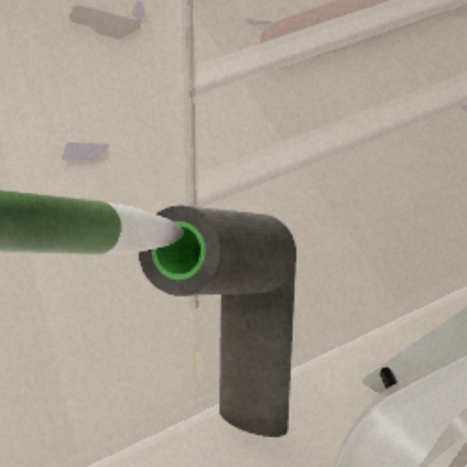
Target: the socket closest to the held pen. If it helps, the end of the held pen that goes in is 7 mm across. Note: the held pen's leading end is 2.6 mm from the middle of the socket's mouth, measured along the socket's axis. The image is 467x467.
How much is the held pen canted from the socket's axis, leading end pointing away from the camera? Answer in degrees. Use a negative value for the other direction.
0
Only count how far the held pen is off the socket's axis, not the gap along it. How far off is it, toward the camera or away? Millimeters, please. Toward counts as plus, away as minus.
+1.6 mm
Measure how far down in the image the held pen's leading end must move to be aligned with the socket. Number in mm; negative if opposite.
3.1
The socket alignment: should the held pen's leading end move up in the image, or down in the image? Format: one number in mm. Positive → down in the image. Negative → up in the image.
3.1
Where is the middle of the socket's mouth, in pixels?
(178, 250)
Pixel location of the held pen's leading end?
(181, 233)
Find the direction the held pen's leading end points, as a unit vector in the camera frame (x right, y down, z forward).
[0.54, 0.06, 0.84]
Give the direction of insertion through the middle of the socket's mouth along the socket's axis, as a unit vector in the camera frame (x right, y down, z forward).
[0.54, 0.05, 0.84]
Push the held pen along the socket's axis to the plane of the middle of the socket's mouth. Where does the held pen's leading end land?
(187, 233)
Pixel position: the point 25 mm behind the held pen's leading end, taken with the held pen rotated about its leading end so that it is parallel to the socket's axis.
(116, 229)
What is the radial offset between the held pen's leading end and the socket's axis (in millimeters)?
3.5
